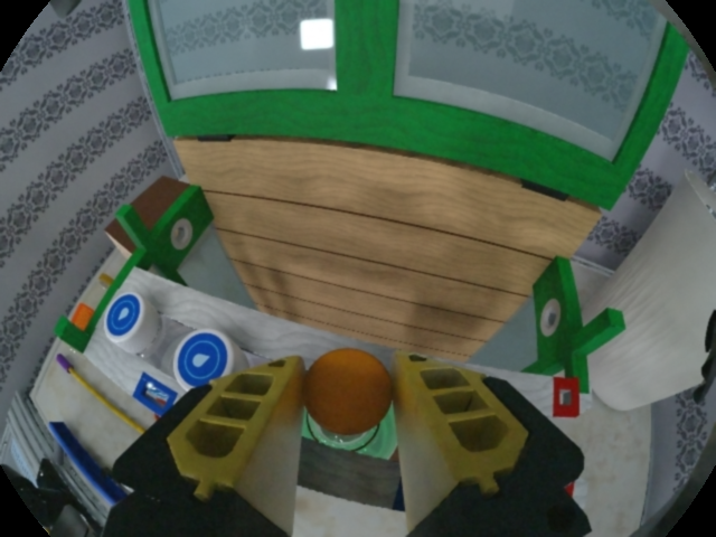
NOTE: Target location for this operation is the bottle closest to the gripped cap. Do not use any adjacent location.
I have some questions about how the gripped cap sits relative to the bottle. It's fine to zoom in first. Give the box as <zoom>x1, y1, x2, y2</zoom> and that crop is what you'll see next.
<zoom>240, 310, 400, 470</zoom>
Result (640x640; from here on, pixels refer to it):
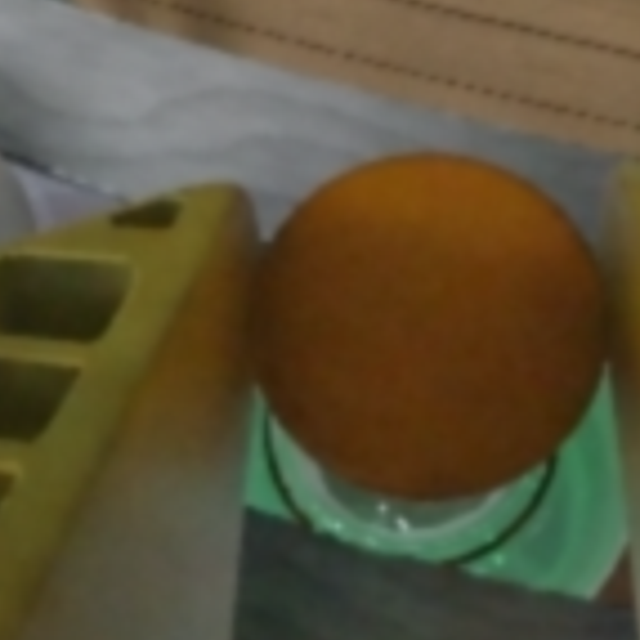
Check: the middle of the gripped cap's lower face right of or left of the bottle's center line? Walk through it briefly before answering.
Lower end at (429, 340), bottle at (405, 415)
Gap along the axis ≈ 2.9 mm
Pushed straight on, it lands at (430, 346)
Its miss has a component of 24.6 px right
Scale that way ≈ 10.97 px/mm
Offset = 24.6 / 10.97 = 2.2 mm
Answer: Right
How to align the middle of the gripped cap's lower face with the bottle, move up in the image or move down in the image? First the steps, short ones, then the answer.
Lower end at (429, 340), bottle at (405, 415)
Gap along the axis ≈ 2.9 mm
Pushed straight on, it lands at (430, 346)
Its miss has a component of 69.5 px up in the image
Scale that way ≈ 10.43 px/mm
Offset = 69.5 / 10.43 = 6.7 mm
Answer: Down
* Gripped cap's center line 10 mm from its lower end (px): (428, 325)
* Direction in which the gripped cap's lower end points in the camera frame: [-0.02, 0.55, 0.84]
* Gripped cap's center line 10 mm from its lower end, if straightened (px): (427, 318)
